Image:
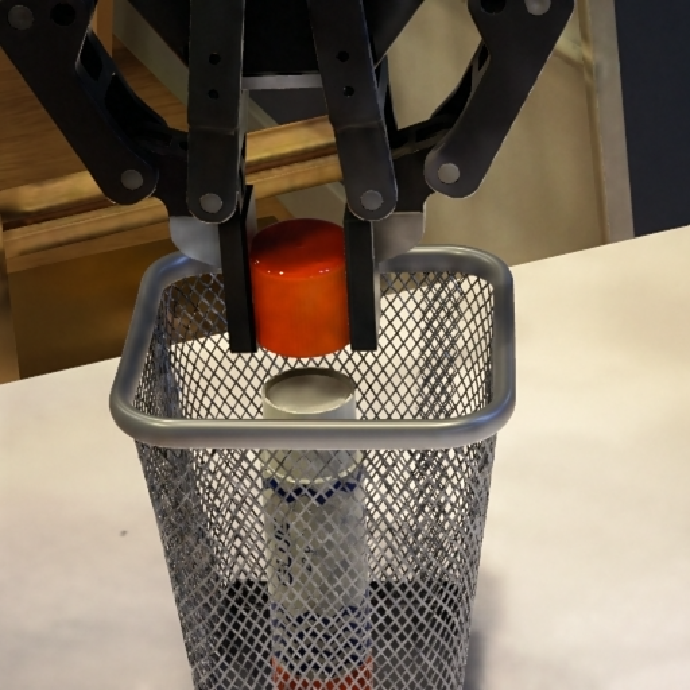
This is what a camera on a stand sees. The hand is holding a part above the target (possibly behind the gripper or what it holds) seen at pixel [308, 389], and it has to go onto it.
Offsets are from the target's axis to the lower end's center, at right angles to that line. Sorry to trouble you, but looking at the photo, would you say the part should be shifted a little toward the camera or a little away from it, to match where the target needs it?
toward

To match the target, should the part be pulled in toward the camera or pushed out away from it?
Pulled in

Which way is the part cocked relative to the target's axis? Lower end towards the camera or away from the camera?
away
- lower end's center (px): (307, 327)
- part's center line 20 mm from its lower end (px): (301, 260)
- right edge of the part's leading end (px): (361, 323)
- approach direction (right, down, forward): [0.04, 0.87, 0.48]
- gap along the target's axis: 15 mm
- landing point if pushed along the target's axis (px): (310, 381)
